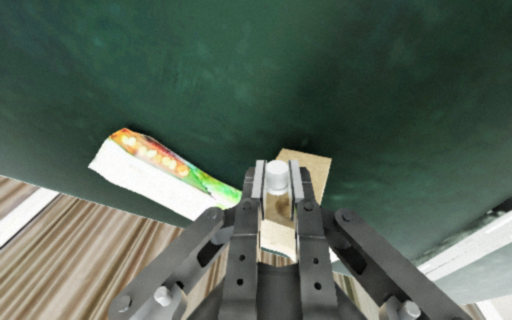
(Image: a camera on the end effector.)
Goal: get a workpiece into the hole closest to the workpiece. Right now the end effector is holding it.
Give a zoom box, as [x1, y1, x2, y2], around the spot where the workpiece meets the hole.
[220, 150, 320, 250]
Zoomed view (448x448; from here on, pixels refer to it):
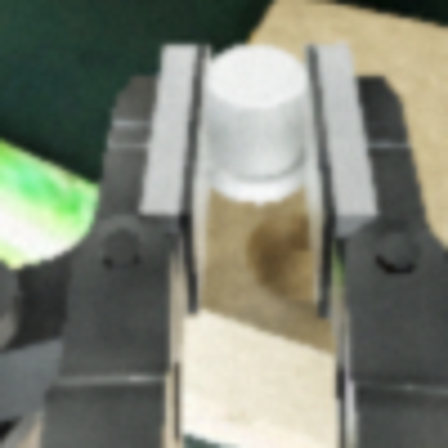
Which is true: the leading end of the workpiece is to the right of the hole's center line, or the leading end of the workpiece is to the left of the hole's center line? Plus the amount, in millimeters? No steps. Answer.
Left, 8 mm
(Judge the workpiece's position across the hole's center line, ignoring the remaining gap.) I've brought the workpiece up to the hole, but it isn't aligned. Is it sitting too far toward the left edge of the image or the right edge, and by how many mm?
The left edge, 8 mm
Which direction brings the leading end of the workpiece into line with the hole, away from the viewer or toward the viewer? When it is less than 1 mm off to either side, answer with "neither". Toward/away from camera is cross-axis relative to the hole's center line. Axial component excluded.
Away
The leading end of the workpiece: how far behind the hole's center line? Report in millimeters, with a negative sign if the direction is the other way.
-3
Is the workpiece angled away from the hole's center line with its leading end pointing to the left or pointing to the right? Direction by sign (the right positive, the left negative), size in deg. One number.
0
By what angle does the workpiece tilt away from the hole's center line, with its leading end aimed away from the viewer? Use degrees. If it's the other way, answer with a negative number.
-1
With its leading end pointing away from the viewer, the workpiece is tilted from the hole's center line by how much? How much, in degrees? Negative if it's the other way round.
-1
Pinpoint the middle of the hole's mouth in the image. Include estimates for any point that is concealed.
[299, 253]
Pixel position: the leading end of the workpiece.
[254, 161]
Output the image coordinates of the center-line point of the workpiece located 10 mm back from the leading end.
[255, 117]
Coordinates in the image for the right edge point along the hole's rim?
[354, 257]
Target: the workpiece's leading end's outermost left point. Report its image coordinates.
[198, 158]
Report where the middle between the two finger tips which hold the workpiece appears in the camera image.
[256, 115]
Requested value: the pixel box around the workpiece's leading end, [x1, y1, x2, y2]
[198, 123, 310, 204]
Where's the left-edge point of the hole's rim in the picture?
[245, 250]
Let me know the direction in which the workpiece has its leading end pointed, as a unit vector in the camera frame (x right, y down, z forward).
[0.05, 0.79, 0.62]
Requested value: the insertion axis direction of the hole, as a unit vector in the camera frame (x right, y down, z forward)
[0.05, 0.78, 0.63]
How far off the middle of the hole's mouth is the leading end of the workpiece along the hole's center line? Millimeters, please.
27 mm
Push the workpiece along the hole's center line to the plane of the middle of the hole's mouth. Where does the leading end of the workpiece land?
[252, 263]
